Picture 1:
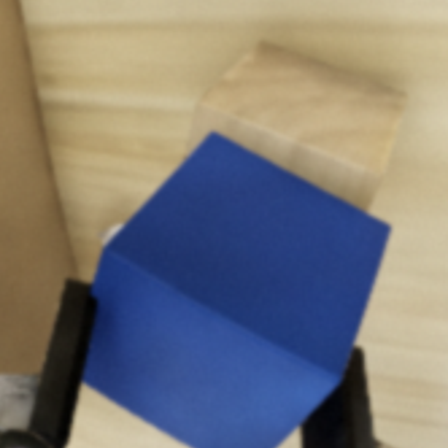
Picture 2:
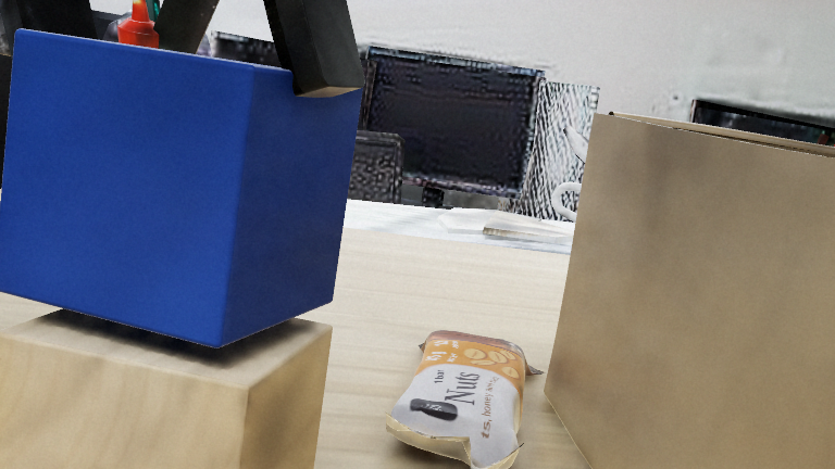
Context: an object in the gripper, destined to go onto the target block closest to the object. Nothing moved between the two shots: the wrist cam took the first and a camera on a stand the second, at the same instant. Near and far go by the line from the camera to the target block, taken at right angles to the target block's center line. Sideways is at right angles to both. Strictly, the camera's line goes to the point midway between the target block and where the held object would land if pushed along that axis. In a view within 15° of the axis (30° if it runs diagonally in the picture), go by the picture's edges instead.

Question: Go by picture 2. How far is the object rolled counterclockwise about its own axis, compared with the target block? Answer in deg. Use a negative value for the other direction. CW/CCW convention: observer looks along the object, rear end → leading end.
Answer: -7
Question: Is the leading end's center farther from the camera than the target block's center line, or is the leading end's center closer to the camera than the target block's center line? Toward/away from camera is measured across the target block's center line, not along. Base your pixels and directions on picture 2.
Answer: Farther
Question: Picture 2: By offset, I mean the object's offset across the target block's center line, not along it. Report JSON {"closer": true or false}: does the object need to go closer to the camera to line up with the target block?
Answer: {"closer": true}
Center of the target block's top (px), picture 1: [262, 214]
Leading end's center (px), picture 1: [266, 244]
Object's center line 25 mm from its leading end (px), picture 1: [230, 304]
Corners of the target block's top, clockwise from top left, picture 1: [194, 100], [384, 176], [321, 312], [164, 242]
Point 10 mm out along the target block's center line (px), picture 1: [249, 236]
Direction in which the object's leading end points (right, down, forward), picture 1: [0.42, -0.38, 0.83]
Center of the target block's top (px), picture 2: [180, 327]
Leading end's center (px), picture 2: [175, 297]
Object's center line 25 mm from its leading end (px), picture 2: [189, 181]
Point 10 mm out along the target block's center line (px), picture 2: [185, 280]
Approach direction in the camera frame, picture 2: [-0.14, 0.98, 0.15]
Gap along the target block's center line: 4.5 mm
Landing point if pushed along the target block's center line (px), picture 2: [173, 318]
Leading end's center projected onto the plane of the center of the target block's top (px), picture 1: [271, 234]
